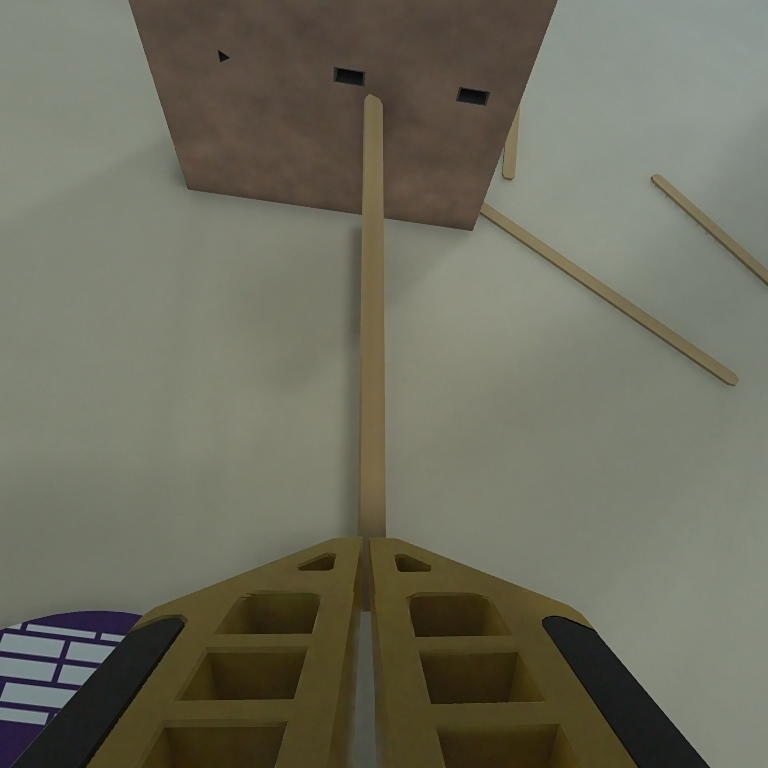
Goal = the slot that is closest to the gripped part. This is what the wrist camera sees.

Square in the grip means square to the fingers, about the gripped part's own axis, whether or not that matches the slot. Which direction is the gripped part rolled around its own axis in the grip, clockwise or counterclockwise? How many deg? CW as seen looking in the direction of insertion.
clockwise, 26°
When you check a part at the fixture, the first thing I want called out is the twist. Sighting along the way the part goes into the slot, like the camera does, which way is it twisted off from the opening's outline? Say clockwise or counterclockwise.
clockwise
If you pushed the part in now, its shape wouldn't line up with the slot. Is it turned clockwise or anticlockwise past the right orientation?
It's turned clockwise past it.
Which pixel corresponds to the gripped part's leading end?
(373, 97)
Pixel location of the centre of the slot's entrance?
(349, 76)
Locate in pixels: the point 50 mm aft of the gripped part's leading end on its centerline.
(372, 230)
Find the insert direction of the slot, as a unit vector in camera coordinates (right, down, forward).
[0.09, -0.90, 0.44]
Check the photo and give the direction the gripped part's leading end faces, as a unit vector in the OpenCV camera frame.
[-0.01, -0.91, 0.42]
